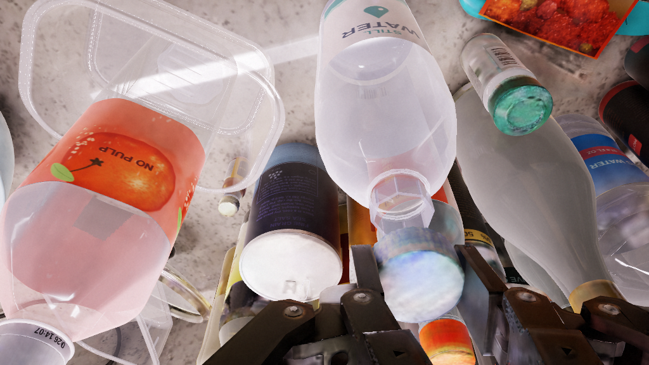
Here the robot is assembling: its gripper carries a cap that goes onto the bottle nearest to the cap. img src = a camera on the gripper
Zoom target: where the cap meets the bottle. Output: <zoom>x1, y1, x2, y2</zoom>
<zoom>330, 130, 540, 340</zoom>
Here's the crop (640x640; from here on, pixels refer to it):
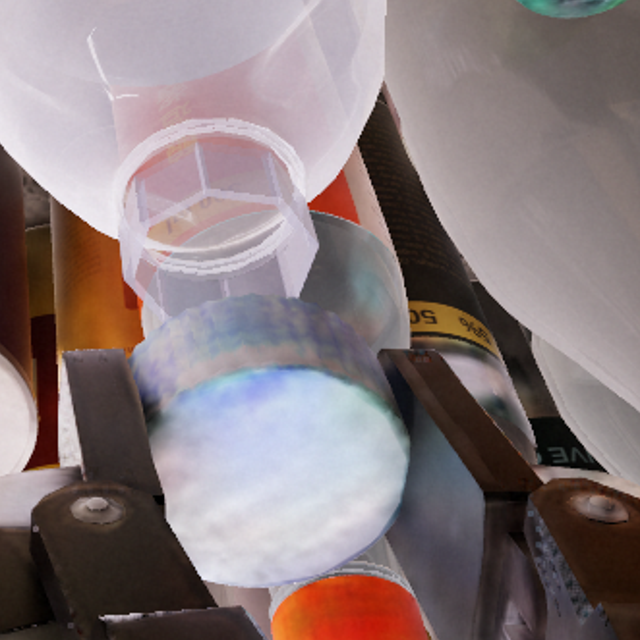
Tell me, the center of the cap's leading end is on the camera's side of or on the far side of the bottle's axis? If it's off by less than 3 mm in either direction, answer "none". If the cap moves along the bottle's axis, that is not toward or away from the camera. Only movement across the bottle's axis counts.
Camera's side
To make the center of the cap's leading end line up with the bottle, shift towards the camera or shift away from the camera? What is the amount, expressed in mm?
6.2 mm away
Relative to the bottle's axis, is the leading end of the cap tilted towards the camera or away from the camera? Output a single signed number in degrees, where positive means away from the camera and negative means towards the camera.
10
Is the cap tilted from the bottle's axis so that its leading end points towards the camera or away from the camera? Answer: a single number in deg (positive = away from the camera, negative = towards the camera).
10
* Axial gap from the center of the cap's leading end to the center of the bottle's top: 33.1 mm
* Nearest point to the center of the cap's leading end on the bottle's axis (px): (255, 439)
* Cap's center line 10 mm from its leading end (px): (261, 460)
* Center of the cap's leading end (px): (246, 406)
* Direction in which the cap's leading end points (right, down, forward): [0.00, -0.46, 0.89]
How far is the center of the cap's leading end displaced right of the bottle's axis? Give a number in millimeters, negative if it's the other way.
-0.3
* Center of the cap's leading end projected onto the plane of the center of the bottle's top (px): (211, 230)
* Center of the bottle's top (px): (220, 262)
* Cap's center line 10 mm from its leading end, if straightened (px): (259, 471)
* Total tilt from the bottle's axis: 10°
